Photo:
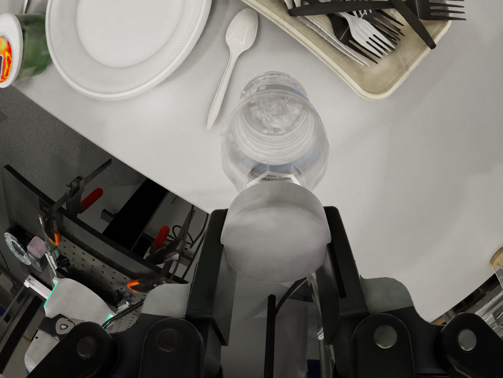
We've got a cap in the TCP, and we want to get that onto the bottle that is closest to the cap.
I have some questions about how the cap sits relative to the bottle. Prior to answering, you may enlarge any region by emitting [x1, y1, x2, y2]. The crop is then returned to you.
[170, 50, 370, 250]
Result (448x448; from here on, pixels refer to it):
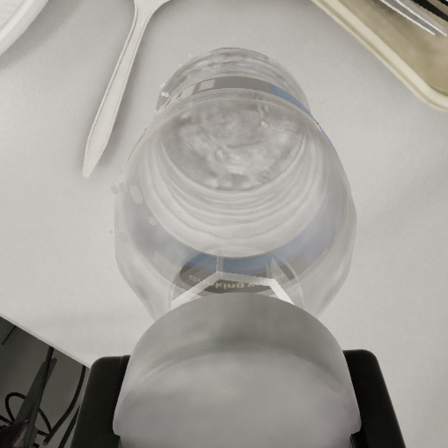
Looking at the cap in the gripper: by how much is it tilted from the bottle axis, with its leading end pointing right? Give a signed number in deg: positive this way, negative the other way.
0.2
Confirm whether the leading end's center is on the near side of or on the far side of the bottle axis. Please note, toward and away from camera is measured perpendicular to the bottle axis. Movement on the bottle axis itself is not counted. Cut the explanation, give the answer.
near side
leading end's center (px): (237, 386)
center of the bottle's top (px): (236, 333)
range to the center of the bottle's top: 9.4 cm
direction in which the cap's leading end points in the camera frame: [0.08, -0.51, 0.86]
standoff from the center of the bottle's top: 21 mm
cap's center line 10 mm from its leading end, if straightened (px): (237, 438)
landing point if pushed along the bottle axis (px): (237, 307)
